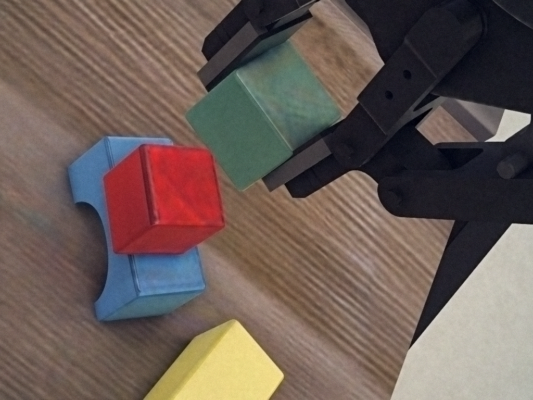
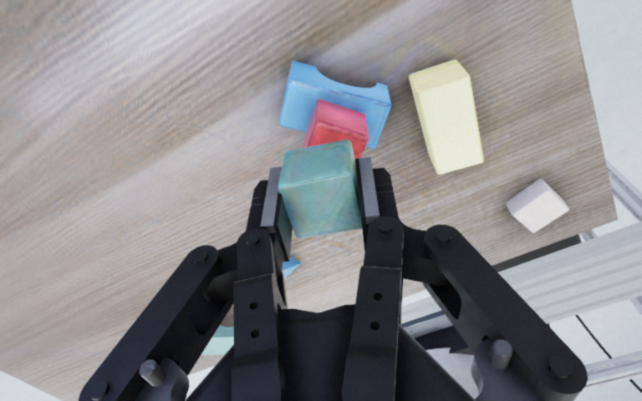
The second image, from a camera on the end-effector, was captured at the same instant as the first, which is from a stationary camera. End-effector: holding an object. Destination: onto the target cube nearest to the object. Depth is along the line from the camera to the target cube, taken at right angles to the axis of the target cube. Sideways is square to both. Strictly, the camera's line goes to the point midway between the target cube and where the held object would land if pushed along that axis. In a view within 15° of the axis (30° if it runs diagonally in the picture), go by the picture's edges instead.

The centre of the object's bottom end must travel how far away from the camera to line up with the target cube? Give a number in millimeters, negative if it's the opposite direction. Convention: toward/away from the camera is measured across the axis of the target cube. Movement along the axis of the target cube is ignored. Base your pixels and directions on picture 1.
-7.0
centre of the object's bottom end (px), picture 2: (324, 171)

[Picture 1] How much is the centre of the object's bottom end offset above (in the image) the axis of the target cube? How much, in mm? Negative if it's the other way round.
3.4

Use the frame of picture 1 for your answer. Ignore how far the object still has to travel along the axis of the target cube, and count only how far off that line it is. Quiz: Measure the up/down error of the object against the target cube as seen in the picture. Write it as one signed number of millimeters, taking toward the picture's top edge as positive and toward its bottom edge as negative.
+3.4 mm
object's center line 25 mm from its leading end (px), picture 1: (283, 100)
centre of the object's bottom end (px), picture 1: (237, 135)
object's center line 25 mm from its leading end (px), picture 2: (323, 203)
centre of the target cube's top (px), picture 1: (186, 184)

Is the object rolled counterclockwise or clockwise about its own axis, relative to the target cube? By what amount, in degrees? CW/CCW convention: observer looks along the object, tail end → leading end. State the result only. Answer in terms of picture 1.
counterclockwise, 33 deg

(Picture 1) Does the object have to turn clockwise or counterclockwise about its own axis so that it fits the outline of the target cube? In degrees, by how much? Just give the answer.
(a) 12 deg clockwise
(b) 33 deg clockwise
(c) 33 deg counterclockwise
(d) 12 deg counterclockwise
b

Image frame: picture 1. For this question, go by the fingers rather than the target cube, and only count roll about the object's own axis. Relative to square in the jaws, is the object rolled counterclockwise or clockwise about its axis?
counterclockwise
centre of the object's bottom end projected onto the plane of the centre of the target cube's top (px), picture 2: (324, 143)
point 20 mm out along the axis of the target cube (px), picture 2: (334, 174)
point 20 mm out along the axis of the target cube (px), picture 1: (219, 161)
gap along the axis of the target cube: 26.5 mm
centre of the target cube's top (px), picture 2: (333, 153)
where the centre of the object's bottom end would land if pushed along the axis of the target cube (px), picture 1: (193, 167)
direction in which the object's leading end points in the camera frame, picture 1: [-0.58, 0.38, 0.72]

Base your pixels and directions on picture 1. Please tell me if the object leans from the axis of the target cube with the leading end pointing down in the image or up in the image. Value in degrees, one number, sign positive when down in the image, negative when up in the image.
1
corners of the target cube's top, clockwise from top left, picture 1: (143, 140), (214, 147), (228, 227), (156, 223)
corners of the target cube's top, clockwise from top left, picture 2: (316, 121), (370, 139), (350, 181), (299, 166)

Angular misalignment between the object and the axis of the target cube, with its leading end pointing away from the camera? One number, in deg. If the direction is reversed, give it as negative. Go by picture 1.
-1

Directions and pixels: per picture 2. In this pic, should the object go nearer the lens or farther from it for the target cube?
Farther
